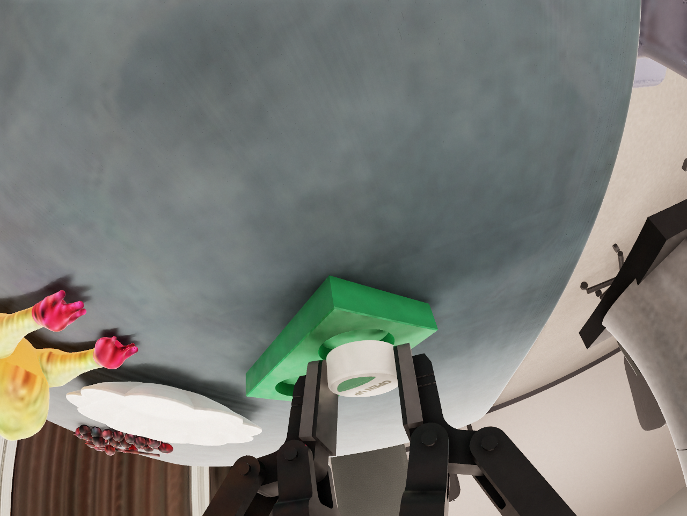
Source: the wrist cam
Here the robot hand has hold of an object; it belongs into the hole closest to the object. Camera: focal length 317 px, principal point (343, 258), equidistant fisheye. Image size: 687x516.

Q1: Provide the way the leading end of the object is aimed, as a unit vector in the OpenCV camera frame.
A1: [-0.06, -0.73, 0.68]
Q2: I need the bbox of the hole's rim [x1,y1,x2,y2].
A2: [318, 328, 394, 364]
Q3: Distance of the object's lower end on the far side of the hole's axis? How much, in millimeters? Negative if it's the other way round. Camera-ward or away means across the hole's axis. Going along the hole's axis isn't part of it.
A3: -9.0
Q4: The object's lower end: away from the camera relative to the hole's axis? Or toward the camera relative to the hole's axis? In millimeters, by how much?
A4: Toward, 9.0 mm
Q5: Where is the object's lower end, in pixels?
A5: (362, 356)
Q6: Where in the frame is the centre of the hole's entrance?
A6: (356, 348)
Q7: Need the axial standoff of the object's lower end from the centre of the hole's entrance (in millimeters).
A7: 8.9 mm
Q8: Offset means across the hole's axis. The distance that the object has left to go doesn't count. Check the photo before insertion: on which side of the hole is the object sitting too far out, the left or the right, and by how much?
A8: The right, 1.8 mm
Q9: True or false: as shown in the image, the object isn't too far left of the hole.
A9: True
